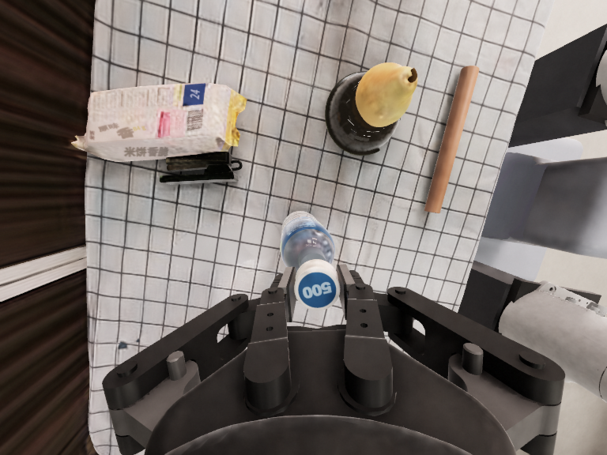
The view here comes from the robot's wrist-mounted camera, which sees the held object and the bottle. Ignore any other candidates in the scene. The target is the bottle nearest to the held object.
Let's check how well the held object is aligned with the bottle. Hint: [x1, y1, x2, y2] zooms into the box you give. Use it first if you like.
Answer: [270, 210, 370, 310]
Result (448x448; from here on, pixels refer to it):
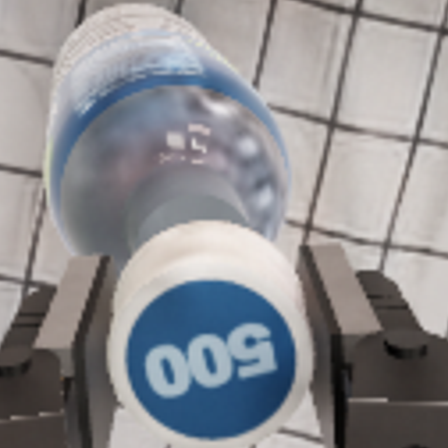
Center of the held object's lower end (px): [208, 313]
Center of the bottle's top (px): [195, 252]
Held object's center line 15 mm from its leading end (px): [210, 354]
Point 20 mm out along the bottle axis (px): [209, 291]
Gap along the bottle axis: 39.8 mm
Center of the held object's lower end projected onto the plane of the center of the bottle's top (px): [180, 230]
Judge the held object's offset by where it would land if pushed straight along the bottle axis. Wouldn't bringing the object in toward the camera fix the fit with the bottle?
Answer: No
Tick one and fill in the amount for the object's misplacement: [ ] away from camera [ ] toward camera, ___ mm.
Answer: Toward camera, 5.5 mm
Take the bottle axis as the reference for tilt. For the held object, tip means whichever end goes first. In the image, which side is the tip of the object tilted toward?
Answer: Right
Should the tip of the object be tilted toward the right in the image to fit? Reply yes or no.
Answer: no
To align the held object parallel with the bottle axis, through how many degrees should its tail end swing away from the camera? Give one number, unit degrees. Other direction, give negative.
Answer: 4
